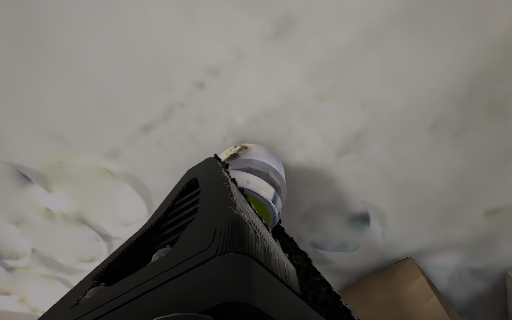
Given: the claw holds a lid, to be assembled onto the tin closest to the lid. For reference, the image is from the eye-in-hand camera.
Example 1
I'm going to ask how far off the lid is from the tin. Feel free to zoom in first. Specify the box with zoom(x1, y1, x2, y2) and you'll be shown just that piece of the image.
zoom(170, 120, 320, 270)
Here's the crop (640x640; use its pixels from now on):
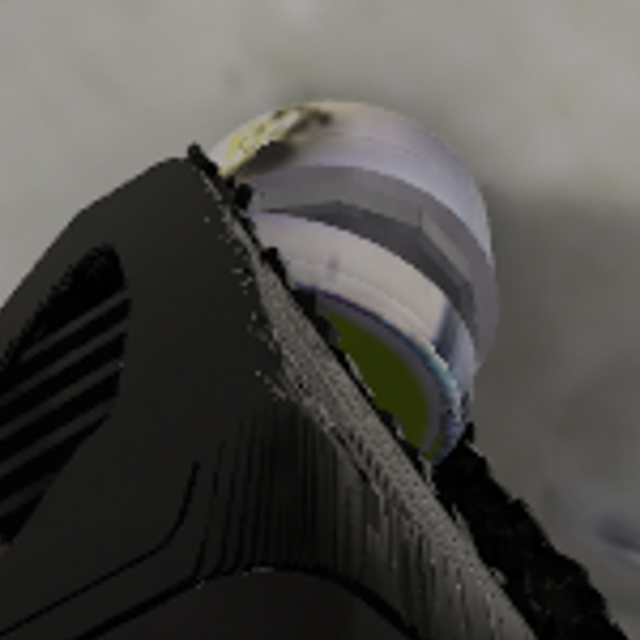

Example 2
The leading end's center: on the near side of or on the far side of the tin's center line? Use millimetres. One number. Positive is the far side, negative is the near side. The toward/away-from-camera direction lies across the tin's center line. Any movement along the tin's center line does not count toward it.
-4.7

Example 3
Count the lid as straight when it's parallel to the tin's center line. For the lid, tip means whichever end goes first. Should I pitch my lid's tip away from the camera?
Yes.

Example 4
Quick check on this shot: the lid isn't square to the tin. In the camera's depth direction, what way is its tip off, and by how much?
Toward the camera, 16°

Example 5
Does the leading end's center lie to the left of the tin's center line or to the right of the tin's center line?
Left

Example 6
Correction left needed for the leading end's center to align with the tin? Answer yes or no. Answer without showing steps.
No

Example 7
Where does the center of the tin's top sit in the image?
[327, 336]

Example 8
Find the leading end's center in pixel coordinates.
[277, 344]

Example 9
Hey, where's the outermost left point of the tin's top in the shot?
[172, 321]

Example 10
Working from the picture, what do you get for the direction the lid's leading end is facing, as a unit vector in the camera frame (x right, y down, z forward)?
[0.15, -0.67, 0.72]

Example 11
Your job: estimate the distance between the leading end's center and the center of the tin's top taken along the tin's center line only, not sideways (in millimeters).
9.1

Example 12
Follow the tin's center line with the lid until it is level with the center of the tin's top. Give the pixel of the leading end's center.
[283, 297]

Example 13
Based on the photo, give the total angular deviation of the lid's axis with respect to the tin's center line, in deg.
17

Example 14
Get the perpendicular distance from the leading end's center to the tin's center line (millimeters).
7.1
